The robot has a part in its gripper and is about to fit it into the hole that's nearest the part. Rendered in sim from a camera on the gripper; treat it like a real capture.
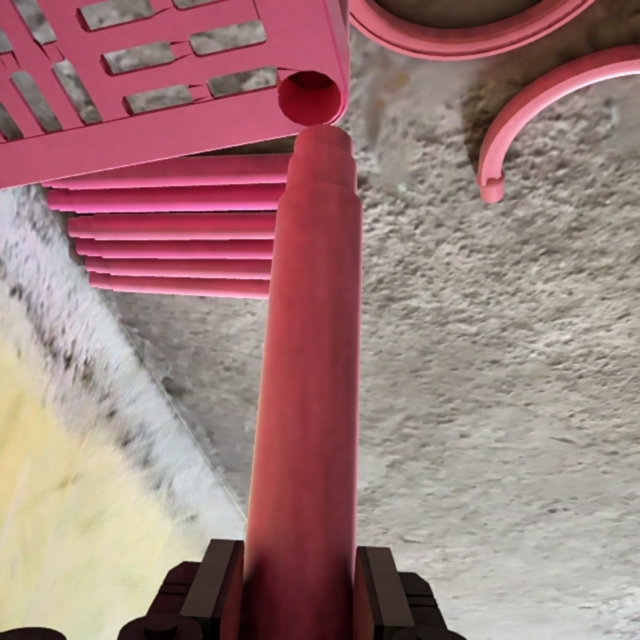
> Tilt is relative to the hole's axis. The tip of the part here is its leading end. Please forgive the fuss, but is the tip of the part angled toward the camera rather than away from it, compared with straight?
Yes

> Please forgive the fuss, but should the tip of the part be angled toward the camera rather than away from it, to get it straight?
No

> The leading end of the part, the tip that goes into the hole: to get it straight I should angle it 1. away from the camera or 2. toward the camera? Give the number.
1

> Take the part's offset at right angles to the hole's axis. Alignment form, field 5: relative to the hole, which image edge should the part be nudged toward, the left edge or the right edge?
Left edge

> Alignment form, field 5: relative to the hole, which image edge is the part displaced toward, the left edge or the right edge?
Right edge

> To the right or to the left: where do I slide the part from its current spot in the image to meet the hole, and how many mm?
To the left, 5.8 mm

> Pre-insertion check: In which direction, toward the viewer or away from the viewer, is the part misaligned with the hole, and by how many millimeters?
Toward the viewer, 2.9 mm
